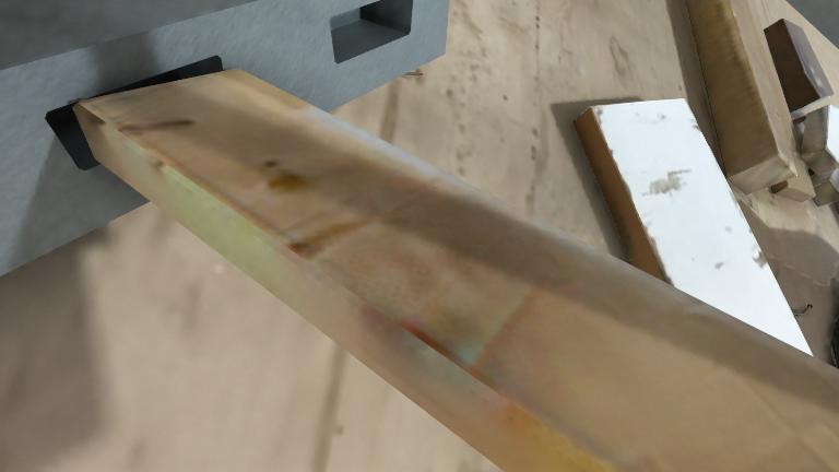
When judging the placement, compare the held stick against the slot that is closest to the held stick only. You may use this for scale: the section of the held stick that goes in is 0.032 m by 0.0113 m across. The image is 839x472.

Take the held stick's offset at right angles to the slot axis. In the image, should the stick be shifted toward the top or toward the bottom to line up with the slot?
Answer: Toward the bottom
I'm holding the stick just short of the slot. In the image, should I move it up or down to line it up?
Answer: down
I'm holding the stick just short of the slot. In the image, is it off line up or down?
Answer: up
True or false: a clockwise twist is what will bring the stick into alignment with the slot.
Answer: False
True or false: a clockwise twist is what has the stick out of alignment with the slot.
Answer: True
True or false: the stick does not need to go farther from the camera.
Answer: True
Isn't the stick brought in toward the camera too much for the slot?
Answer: No
